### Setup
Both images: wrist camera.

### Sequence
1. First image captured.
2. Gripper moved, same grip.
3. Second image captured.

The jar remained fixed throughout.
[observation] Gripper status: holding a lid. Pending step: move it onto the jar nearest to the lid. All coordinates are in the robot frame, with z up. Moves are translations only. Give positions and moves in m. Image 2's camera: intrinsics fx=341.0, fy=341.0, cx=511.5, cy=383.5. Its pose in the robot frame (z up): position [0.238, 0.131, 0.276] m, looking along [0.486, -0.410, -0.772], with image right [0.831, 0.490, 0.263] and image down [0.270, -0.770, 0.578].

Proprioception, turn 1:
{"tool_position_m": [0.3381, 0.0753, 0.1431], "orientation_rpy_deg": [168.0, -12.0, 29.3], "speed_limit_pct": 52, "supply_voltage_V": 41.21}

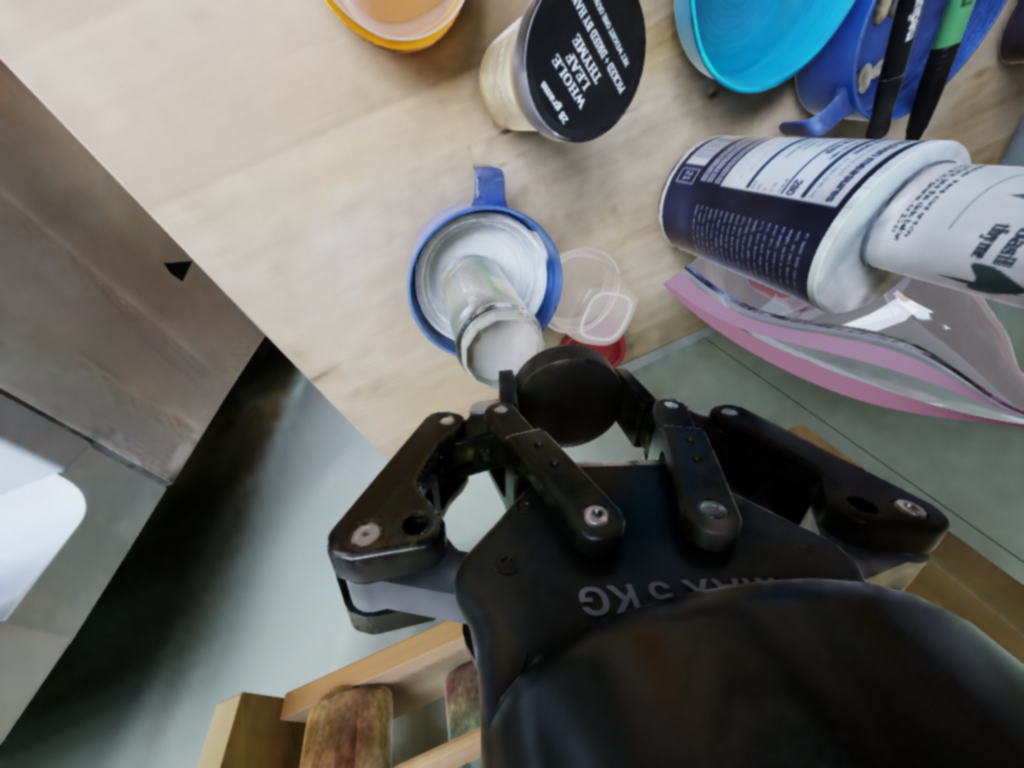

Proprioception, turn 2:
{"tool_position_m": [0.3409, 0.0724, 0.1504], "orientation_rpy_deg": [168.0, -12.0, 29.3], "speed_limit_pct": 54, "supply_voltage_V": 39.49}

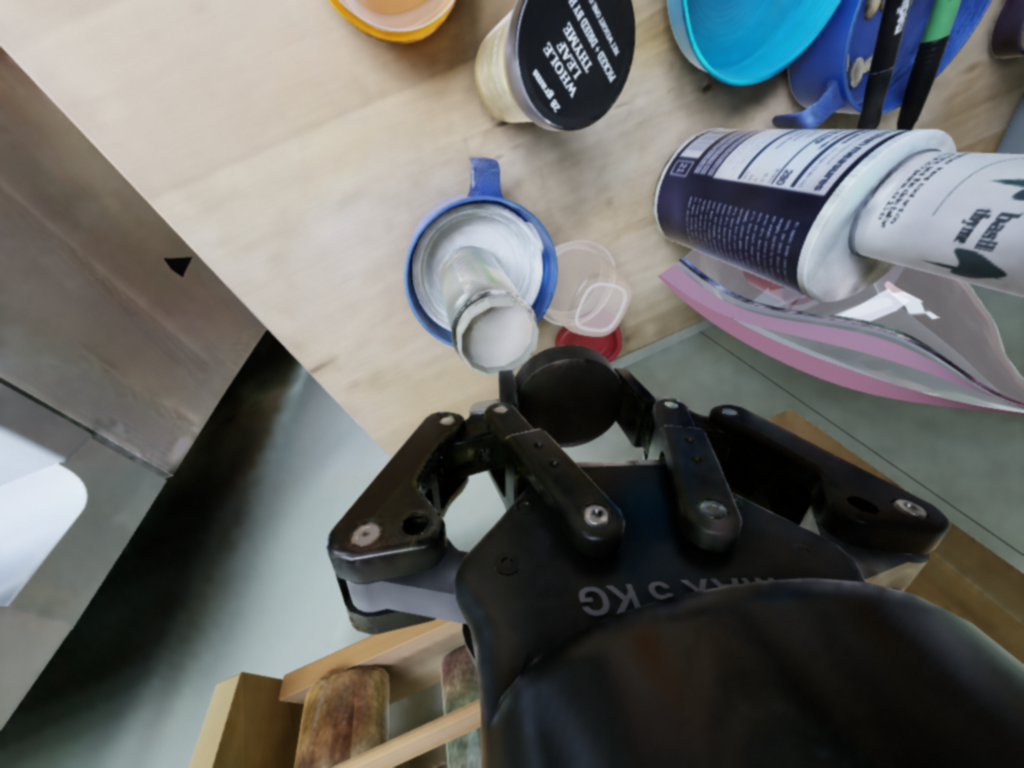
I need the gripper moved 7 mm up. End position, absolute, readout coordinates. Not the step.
[0.3409, 0.0724, 0.1574]

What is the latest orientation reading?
[168.0, -12.0, 29.3]
